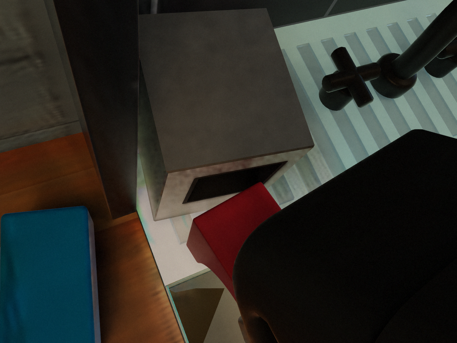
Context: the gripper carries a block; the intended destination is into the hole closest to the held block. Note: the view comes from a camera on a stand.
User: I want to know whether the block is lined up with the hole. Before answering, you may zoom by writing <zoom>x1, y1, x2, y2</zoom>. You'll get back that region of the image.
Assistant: <zoom>150, 110, 370, 330</zoom>
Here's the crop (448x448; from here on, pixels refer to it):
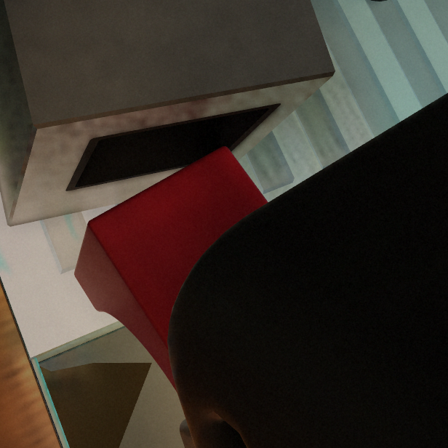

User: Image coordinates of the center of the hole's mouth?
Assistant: [166, 150]

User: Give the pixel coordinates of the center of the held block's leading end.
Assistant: [145, 210]

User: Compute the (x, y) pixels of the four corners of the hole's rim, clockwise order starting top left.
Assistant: [99, 139], [270, 107], [218, 158], [74, 187]

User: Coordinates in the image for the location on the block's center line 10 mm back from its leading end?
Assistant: [175, 254]

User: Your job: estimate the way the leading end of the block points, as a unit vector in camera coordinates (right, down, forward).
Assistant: [-0.56, -0.77, 0.31]

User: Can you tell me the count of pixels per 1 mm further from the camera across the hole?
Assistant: 1.2

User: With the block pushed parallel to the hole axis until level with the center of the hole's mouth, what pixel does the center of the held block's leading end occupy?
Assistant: [132, 161]

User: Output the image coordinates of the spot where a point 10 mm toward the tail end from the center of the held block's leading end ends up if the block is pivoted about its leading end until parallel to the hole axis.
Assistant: [159, 262]

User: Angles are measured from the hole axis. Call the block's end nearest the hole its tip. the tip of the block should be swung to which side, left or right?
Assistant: right

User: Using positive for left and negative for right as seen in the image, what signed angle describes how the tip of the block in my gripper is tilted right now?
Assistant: 19°

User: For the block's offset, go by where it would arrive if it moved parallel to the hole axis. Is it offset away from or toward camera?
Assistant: Away

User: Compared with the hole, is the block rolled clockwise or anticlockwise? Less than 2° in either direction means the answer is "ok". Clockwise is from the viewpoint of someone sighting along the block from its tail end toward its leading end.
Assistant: ok

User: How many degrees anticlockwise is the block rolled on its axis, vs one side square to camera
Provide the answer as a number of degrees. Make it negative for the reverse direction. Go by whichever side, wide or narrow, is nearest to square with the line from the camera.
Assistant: -20

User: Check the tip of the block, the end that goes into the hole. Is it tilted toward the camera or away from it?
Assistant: Away from it

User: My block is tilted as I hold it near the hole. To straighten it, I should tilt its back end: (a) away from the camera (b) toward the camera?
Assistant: a
